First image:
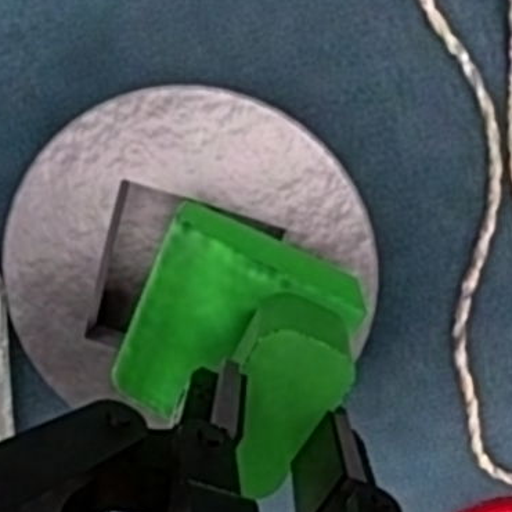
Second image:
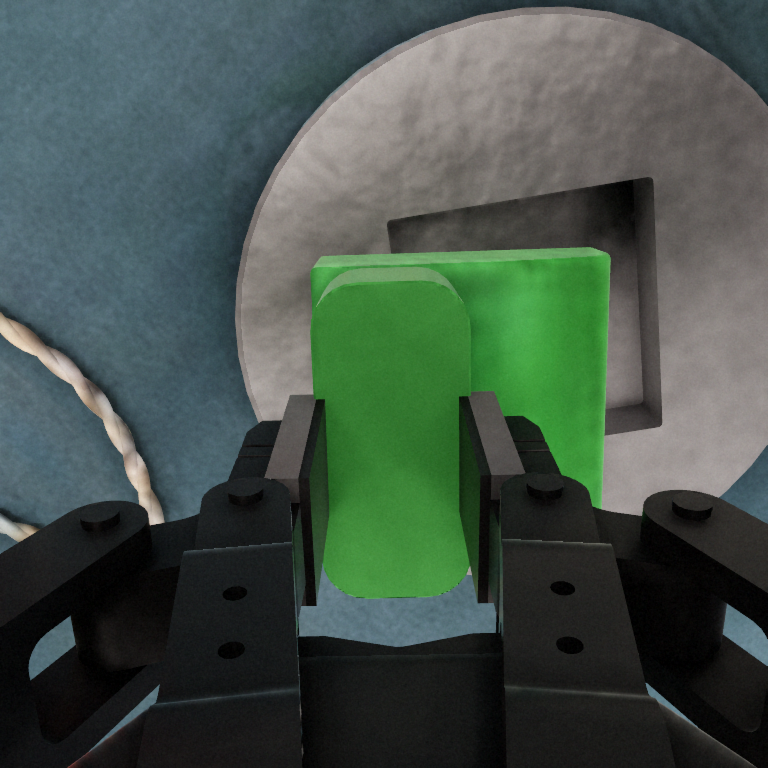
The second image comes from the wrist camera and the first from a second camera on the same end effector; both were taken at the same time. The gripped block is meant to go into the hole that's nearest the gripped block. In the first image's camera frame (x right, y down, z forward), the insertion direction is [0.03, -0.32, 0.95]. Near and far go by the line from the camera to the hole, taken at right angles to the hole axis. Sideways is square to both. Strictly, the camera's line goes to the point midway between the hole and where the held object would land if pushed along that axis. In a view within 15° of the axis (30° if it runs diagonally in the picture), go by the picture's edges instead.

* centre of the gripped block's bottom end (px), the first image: (234, 317)
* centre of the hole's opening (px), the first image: (180, 286)
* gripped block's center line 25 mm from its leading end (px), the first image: (226, 354)
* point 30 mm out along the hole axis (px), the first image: (166, 311)
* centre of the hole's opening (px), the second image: (531, 329)
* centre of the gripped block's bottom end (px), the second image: (457, 388)
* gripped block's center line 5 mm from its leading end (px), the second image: (459, 393)
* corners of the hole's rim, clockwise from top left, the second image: (386, 219), (653, 176), (662, 427), (424, 464)
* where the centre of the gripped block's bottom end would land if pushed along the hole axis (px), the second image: (447, 354)
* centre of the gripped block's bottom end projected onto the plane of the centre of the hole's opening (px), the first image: (238, 296)
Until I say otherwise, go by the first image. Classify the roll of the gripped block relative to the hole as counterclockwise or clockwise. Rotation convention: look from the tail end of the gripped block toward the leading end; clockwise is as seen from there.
clockwise
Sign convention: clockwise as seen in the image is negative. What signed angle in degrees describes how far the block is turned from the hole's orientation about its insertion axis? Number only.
-7
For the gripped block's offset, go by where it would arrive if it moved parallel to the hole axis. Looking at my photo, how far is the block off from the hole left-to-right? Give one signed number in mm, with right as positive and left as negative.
+23 mm
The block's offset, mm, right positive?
23 mm
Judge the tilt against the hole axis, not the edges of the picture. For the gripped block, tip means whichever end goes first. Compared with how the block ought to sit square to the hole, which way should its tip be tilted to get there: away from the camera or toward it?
Away from the camera
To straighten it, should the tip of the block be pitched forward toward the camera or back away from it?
The tip should be pitched back away from the camera.
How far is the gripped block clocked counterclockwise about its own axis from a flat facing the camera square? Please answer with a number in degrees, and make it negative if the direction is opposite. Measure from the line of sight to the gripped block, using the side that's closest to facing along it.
-14
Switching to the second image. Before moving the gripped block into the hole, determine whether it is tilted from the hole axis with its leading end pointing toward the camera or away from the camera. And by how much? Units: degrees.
away, 8°
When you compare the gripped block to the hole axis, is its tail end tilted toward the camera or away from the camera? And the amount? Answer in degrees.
toward, 8°
